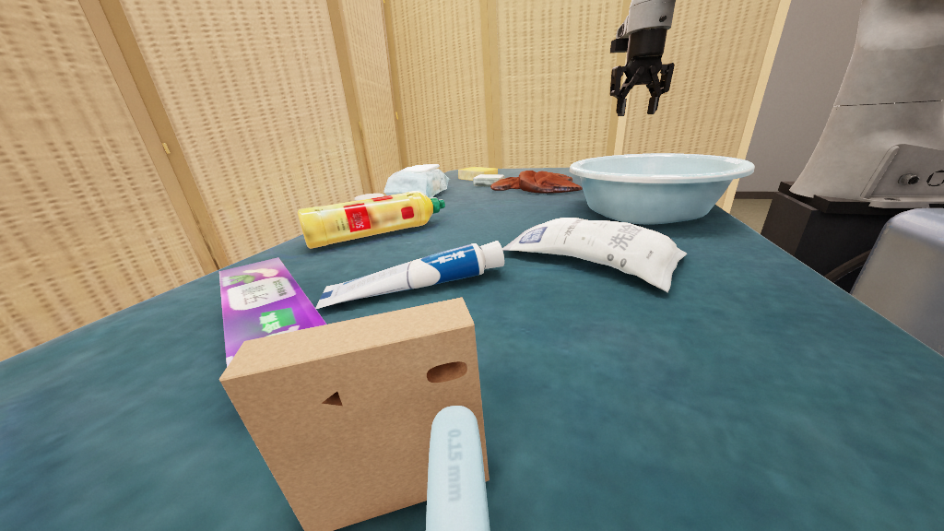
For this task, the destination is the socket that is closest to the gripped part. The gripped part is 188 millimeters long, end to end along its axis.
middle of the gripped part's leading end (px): (454, 407)
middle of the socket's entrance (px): (447, 372)
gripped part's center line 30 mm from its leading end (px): (454, 505)
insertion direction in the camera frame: [-0.24, -0.39, 0.89]
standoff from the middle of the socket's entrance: 0.0162 m
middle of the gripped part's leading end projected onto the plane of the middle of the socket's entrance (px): (446, 373)

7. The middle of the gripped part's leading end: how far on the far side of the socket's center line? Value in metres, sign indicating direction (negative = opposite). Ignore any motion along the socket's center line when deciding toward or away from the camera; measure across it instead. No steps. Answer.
0.0006

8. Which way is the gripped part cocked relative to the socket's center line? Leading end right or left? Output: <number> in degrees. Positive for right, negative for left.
11.3
